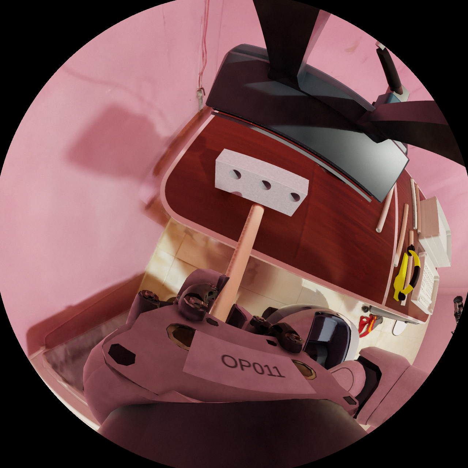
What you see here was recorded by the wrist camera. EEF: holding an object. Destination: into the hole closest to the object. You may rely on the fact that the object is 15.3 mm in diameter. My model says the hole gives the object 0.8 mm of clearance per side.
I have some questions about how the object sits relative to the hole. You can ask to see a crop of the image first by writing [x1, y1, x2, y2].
[200, 170, 300, 270]
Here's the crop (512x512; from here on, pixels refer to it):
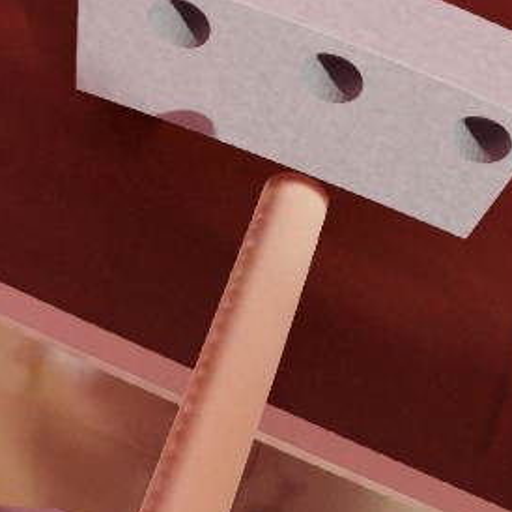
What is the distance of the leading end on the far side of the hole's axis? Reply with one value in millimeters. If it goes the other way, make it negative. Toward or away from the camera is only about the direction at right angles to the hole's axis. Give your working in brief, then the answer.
Leading end at (295, 196), hole at (330, 78)
Gap along the axis ≈ 34.9 mm
Pushed straight in, it lands at (333, 94)
Its miss has a component of 13.4 px farther from the camera
Scale that way ≈ 2.73 px/mm
Offset = 13.4 / 2.73 = 4.9 mm
Final answer: 4.9
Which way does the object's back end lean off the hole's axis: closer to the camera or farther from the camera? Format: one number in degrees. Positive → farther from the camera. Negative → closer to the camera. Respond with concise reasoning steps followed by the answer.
If it were straight, the object would be seen about 54° from end-on
It's seen about 48° from end-on
Its back end leans 54 - 48 = 6° closer to the camera, so its leading end points farther from the camera
Final answer: -6
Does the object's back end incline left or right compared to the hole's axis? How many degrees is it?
1° right
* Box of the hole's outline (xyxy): [298, 53, 363, 103]
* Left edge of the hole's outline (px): (298, 66)
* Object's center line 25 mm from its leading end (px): (267, 279)
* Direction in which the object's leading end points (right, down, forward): [0.33, -0.79, 0.52]
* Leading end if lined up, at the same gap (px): (292, 181)
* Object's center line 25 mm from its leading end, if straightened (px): (263, 284)
